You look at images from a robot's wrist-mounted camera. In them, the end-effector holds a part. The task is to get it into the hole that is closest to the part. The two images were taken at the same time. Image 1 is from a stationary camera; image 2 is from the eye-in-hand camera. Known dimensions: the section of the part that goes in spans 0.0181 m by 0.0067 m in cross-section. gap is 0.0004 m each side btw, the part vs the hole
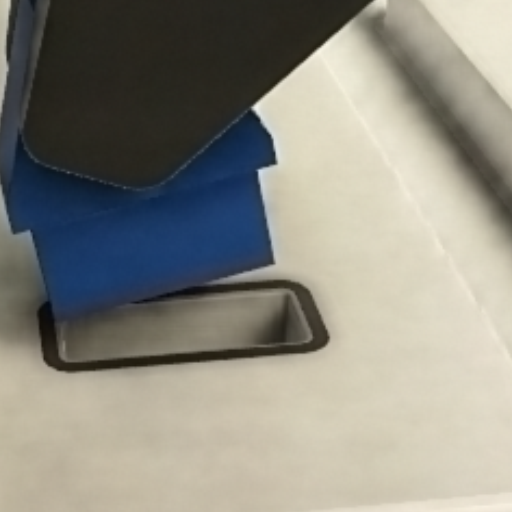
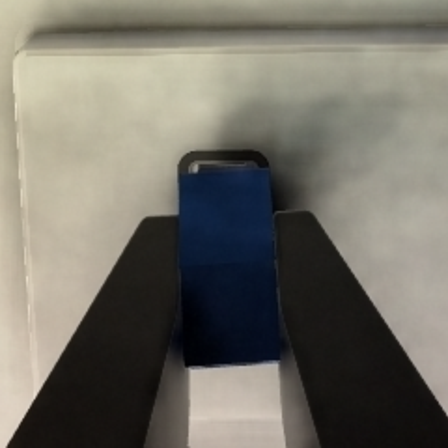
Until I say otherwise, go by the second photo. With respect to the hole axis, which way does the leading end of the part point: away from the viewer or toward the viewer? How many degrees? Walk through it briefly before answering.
Leading end at (231, 242)
20 mm back along its center line: (230, 294)
If it were straight, that would be at (226, 330)
The difference has a component of 33.9 px toward the viewer
At about 9.21 px/mm, that's 33.9 / 9.21 = 3.7 mm
Its rear end leans asin(3.7 / 20) = 11° that way, so its leading end points away from the viewer
Final answer: Away, 11°

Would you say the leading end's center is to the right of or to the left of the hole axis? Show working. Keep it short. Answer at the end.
Leading end at (231, 242), hole at (225, 239)
Gap along the axis ≈ 4.5 mm
Pushed straight in, it lands at (231, 226)
Its miss has a component of 6.1 px to the right
Scale that way ≈ 8.14 px/mm
Offset = 6.1 / 8.14 = 0.7 mm
Final answer: Right

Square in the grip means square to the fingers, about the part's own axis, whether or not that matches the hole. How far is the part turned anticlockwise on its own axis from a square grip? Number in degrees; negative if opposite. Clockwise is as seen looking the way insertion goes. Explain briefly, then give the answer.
Across its leading end, its midline runs from (202, 244) to (259, 240)
Square in the fingers, that would run from (202, 243) to (259, 240)
So it's rolled about 1° anticlockwise
Final answer: 1

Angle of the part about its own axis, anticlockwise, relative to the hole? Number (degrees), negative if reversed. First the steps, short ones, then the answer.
Across its leading end, its midline runs from (202, 244) to (259, 240)
Matched to the hole, that would run from (202, 242) to (259, 241)
So it's rolled about 3° anticlockwise
Final answer: 3

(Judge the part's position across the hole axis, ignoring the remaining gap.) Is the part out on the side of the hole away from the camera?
No

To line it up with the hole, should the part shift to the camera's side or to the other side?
the other side
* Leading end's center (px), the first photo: (157, 273)
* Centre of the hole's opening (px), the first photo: (180, 323)
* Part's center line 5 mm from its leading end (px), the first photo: (145, 220)
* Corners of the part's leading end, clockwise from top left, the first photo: (45, 281), (254, 225), (275, 264), (55, 323)
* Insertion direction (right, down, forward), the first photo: [0.03, 0.90, 0.43]
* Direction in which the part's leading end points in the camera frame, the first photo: [0.21, 0.88, 0.42]
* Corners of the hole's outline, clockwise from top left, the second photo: (192, 164), (254, 164), (256, 311), (196, 312)
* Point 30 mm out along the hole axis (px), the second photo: (216, 377)
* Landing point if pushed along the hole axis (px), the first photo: (158, 319)
